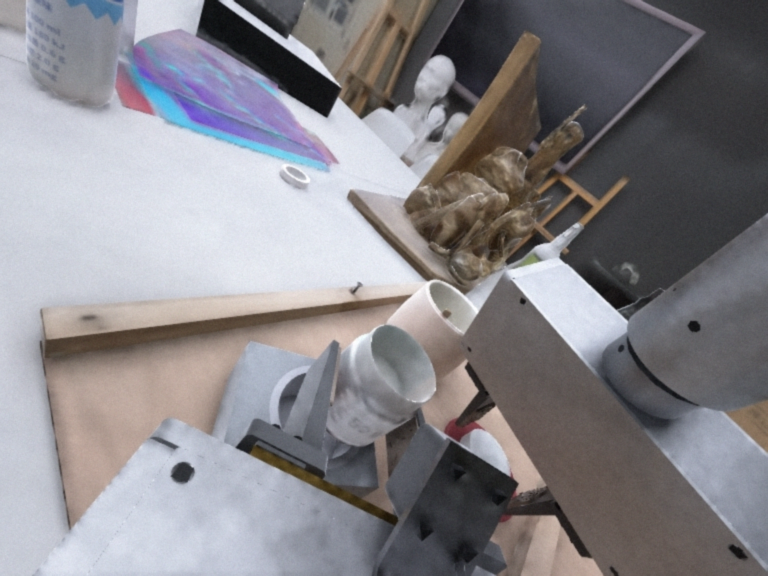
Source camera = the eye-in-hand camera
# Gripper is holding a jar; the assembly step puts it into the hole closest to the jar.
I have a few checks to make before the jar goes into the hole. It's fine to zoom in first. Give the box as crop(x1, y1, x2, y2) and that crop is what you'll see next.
crop(230, 240, 450, 460)
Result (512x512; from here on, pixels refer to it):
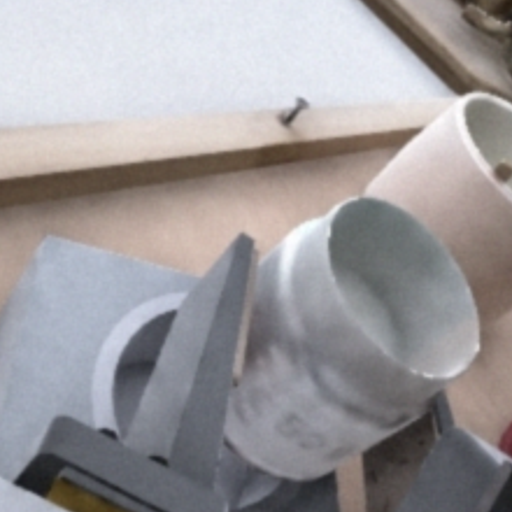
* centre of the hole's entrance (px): x=213, y=399
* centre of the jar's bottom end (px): x=278, y=378
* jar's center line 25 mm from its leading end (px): x=337, y=334
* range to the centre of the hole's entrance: 19.8 cm
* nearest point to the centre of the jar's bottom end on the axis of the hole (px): x=237, y=375
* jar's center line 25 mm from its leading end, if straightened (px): x=331, y=328
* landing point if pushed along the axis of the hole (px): x=253, y=401
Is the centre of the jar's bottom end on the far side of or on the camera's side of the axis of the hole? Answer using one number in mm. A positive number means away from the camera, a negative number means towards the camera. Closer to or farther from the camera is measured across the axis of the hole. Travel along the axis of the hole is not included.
9
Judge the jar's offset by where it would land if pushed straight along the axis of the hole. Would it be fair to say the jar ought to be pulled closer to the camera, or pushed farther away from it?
pulled
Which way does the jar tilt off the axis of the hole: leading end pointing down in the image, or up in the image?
up
